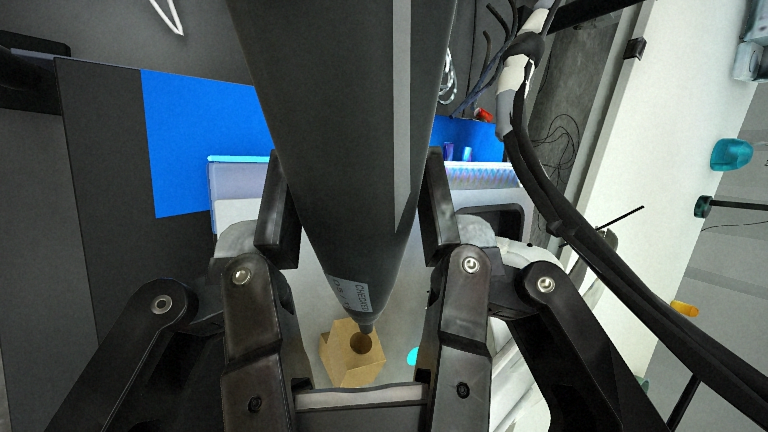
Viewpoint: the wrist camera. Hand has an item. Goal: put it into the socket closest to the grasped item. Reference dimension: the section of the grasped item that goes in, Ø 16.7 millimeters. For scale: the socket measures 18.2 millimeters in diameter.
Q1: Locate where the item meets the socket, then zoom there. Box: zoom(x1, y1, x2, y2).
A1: zoom(310, 290, 430, 410)
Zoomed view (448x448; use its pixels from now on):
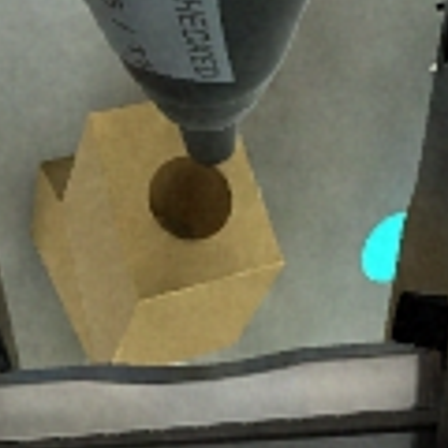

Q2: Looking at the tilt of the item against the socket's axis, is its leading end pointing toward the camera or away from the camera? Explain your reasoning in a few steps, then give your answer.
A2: Leading end at (210, 140)
30 mm back along its center line: (206, 73)
If it were straight, that would be at (250, 51)
The difference has a component of 33.5 px toward the camera
At about 4.91 px/mm, that's 33.5 / 4.91 = 6.8 mm
Its rear end leans asin(6.8 / 30) = 13° that way, so its leading end points away from the camera
So: Away

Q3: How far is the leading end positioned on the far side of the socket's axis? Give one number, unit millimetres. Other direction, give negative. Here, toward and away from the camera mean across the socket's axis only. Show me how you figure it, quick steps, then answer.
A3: Leading end at (210, 140), socket at (190, 197)
Gap along the axis ≈ 28.7 mm
Pushed straight in, it lands at (179, 210)
Its miss has a component of 17.6 px toward the camera
Scale that way ≈ 4.57 px/mm
Offset = 17.6 / 4.57 = 3.9 mm
So: -3.9

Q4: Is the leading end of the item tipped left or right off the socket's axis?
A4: Right
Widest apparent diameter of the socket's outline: 87 px
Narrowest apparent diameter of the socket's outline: 81 px
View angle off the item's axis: 21 degrees
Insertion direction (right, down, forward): [-0.27, 0.75, 0.60]
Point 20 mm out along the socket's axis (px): (212, 148)
